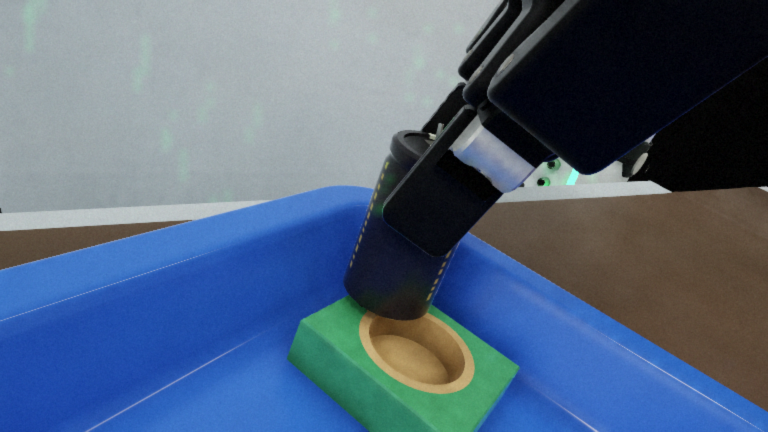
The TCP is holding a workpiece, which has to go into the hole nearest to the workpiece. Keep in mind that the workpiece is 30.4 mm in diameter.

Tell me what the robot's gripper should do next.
Move the workpiece 16.1 mm right and 14.4 mm closer to the camera. Then push it straight in.
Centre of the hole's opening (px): (417, 344)
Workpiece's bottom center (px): (386, 292)
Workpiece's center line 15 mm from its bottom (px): (401, 255)
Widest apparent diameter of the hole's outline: 104 px
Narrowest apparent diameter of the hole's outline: 61 px
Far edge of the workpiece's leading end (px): (397, 271)
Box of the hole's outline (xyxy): [369, 310, 464, 384]
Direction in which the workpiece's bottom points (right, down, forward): [-0.32, 0.85, 0.42]
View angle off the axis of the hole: 54.3 deg
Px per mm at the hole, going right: 3.3
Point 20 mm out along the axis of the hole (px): (443, 293)
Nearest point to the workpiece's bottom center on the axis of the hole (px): (421, 337)
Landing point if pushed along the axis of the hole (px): (382, 299)
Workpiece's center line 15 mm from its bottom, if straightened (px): (402, 255)
